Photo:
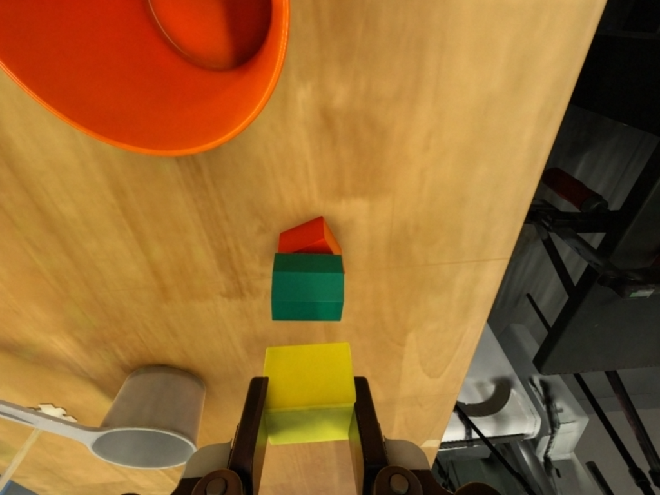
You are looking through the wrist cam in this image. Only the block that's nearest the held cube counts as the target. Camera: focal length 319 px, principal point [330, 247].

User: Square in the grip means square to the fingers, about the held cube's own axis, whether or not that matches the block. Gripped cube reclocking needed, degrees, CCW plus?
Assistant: -6°
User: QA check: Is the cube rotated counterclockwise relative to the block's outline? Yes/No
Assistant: Yes
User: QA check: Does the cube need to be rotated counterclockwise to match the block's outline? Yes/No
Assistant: No
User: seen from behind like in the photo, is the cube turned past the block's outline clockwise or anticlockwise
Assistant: anticlockwise
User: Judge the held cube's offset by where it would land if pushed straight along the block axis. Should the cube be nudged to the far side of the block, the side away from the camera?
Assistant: Yes
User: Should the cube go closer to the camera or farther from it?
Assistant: Farther
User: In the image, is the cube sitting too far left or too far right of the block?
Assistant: Right
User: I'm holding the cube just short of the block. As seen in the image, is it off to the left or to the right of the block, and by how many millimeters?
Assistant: To the right, 1.6 mm
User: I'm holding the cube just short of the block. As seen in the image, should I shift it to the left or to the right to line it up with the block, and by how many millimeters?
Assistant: To the left, 1.6 mm
